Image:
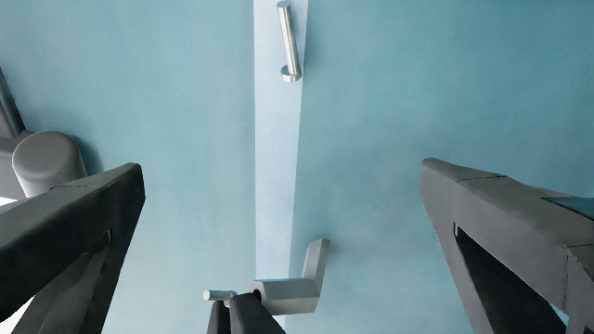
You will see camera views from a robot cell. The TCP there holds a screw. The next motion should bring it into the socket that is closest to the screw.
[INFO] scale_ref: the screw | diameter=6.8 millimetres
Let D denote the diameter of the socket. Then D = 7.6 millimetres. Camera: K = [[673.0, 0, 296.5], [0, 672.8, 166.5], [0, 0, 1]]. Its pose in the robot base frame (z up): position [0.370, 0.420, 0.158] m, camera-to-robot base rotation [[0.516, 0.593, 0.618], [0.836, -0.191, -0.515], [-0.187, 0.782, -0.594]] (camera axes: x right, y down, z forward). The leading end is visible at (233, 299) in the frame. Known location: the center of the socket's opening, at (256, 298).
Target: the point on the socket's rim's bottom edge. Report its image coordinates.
(257, 307)
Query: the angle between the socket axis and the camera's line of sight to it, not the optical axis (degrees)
59
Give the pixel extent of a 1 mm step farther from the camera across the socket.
1.2
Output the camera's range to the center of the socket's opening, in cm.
28.5 cm
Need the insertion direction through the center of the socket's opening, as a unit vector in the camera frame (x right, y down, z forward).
[0.82, 0.06, 0.57]
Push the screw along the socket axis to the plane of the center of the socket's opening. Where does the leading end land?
(256, 297)
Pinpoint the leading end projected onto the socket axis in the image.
(233, 299)
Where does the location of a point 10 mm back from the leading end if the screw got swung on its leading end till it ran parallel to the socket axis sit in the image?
(211, 300)
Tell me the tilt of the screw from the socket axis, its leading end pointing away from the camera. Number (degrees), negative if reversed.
14
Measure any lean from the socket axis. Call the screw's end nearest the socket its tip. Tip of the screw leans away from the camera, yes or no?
Yes
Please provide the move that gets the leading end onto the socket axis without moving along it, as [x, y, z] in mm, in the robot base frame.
[0.0, 0.2, 0.1]
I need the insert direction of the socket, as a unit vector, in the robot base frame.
[0.81, 0.38, -0.44]
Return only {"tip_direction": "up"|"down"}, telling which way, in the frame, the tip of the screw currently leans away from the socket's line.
{"tip_direction": "down"}
